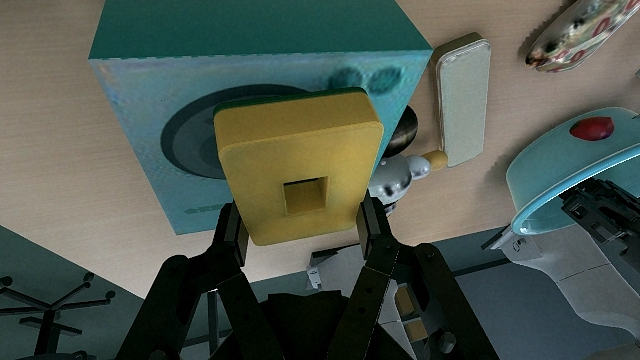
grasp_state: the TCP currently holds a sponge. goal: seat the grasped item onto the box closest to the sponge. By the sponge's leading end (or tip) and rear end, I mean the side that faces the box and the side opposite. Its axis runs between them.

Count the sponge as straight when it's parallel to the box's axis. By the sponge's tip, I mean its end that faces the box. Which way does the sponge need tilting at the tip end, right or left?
Left
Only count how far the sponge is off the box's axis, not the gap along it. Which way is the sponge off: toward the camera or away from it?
Toward the camera, 19.2 mm.
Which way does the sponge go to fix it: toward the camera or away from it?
Away from the camera, 19.2 mm.
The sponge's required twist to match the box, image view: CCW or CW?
CW
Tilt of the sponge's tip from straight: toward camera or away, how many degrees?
Toward, 2°
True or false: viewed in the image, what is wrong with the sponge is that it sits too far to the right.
True
